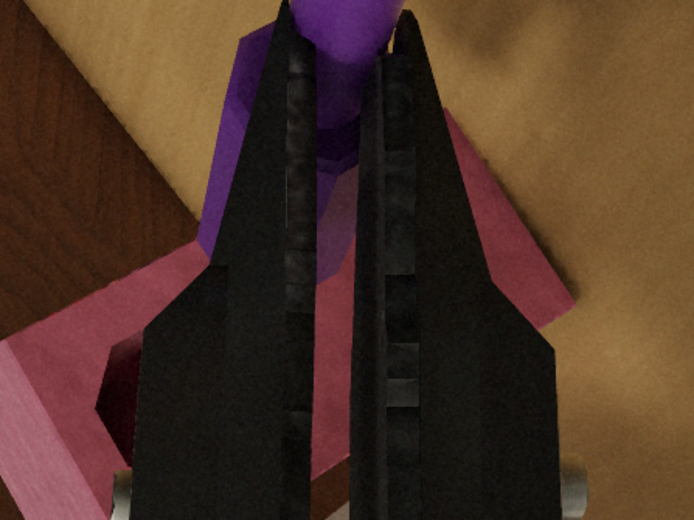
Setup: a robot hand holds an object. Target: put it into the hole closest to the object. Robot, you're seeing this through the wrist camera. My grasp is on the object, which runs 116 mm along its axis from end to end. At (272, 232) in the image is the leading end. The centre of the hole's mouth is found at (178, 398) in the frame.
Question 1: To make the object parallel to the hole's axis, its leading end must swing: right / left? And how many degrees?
left, 10°
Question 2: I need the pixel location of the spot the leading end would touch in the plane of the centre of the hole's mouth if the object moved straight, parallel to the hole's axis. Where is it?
(209, 303)
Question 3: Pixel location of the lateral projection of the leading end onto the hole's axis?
(238, 338)
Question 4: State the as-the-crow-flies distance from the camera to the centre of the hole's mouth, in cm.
20.5 cm
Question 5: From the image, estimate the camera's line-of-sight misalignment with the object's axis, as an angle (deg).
23°
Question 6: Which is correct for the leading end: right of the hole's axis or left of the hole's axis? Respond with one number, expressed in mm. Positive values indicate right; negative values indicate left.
3.9
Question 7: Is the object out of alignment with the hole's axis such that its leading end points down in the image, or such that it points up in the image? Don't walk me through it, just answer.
down
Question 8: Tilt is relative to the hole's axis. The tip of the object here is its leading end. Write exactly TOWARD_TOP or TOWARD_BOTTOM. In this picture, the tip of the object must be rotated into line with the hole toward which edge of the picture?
TOWARD_TOP
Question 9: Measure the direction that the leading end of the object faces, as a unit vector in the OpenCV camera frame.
[-0.17, 0.46, 0.87]
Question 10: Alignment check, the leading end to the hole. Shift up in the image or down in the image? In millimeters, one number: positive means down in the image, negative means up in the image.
14.1
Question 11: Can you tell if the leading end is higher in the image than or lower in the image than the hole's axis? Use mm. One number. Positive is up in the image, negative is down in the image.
14.1
